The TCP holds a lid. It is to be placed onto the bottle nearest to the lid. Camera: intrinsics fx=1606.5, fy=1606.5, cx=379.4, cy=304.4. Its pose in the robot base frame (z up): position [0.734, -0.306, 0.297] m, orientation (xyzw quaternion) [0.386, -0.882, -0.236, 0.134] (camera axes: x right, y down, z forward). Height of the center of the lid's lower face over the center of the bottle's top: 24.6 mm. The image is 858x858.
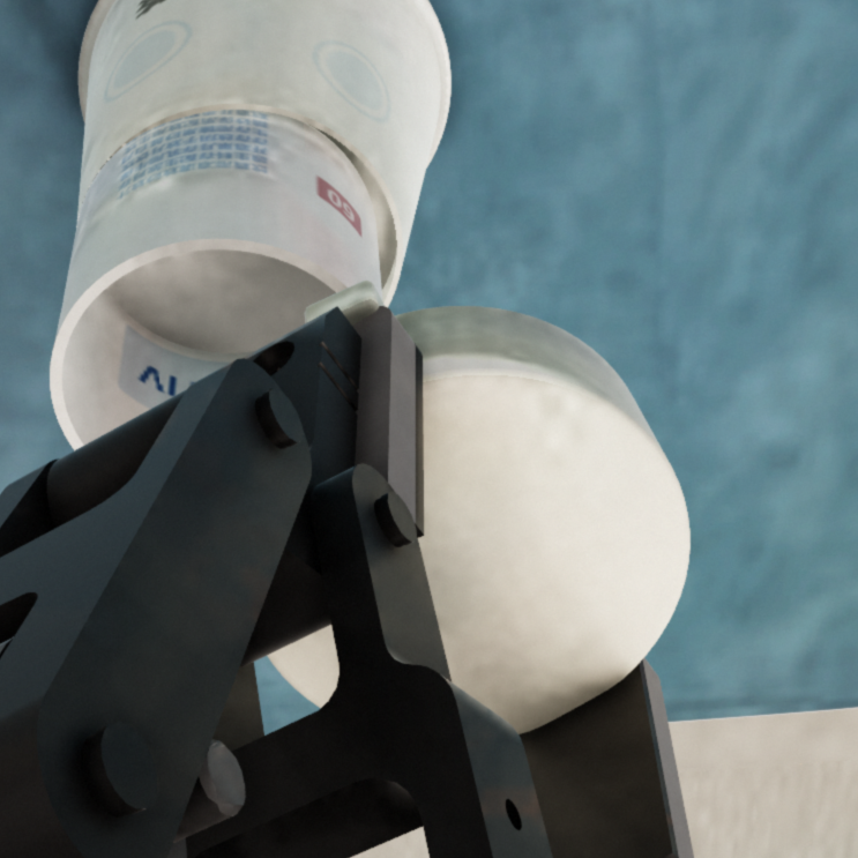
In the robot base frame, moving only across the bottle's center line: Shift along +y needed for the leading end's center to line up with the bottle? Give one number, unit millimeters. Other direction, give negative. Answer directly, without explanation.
22.7
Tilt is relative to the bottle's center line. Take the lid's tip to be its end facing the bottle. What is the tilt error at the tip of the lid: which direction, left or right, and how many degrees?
Left, 2°
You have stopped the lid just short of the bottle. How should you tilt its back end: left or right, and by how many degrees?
Left, 2°
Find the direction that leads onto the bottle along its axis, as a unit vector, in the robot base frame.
[0.00, 0.00, -1.00]
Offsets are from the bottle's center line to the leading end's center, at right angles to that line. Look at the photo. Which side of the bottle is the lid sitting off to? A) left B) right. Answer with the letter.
B
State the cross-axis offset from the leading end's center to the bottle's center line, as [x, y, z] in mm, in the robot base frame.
[20.4, 22.7, 0.0]
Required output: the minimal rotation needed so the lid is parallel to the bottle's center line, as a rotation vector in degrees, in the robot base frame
[-5, -2, 0]
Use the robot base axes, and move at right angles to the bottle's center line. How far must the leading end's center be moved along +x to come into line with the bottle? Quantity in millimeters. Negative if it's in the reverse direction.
20.4
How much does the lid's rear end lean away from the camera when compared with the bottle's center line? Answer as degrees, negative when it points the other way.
-5
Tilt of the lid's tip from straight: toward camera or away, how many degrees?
Away, 5°
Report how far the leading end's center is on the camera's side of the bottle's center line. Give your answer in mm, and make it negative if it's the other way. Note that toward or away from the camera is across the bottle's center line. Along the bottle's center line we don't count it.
-0.7
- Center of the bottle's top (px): (221, 386)
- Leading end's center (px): (449, 486)
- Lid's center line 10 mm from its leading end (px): (459, 529)
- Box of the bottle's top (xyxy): [50, 237, 391, 520]
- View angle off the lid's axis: 34°
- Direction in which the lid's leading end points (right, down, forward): [-0.09, -0.44, 0.89]
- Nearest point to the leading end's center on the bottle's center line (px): (215, 493)
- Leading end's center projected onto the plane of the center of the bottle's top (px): (434, 380)
